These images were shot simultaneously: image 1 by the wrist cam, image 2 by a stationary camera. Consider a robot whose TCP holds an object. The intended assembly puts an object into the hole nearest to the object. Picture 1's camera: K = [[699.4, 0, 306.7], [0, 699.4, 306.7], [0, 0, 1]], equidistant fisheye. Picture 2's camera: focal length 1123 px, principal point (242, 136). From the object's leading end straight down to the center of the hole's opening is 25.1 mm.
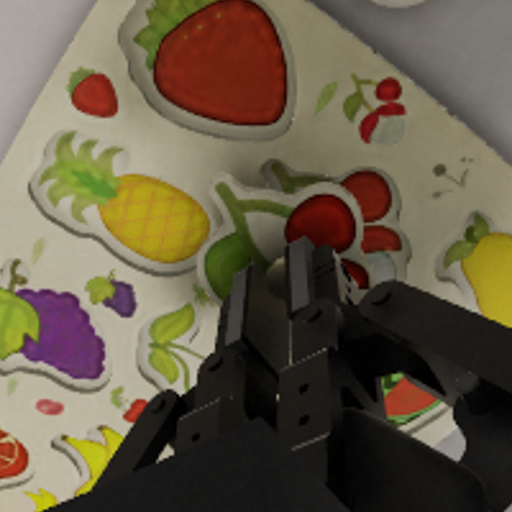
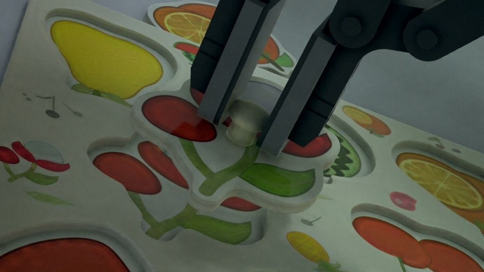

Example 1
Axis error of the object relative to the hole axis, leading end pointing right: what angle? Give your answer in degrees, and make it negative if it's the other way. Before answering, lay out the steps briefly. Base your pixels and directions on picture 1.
Leading end at (287, 271)
10 mm back along its center line: (286, 287)
If it were straight, that would be at (288, 289)
The difference has a component of 1.2 px left
At about 3.26 px/mm, that's 1.2 / 3.26 = 0.4 mm
Its rear end leans asin(0.4 / 10) = 2° that way, so its leading end points right
Answer: +2
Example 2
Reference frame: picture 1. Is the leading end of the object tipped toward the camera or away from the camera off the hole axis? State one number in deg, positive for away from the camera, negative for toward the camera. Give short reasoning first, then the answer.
Leading end at (287, 271)
10 mm back along its center line: (286, 287)
If it were straight, that would be at (288, 289)
The difference has a component of 1.7 px toward the camera
At about 2.67 px/mm, that's 1.7 / 2.67 = 0.6 mm
Its rear end leans asin(0.6 / 10) = 3° that way, so its leading end points away from the camera
Answer: +3
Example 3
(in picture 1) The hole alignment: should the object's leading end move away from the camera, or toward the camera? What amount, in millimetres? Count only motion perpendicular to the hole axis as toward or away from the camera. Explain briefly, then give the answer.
Picture 1: leading end at (287, 271), hole at (330, 246)
Picture 2: leading end at (242, 146), hole at (194, 182)
Let g be the gap along the axis, d the offset away from picture 1's camera, and s the offset to the right in picture 1
s ≈ -14.9 mm
In picture 1 it looks 6.1 mm out along the axis: 0.53 g + 0.85 d + 0.05 s = 6.1
In picture 2 it looks 15.2 mm out along the axis: 0.88 g + 0.39 d + 0.27 s = 15.2
Solving: g = 25.3 mm, d = -7.7 mm
Answer: away, 7.7 mm
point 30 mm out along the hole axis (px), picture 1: (336, 296)
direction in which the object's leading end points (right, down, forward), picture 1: [0.00, -0.55, 0.84]
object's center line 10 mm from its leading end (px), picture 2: (256, 117)
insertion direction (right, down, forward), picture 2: [-0.40, 0.81, 0.42]
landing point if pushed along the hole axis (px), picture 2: (208, 215)
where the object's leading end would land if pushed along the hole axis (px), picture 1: (286, 231)
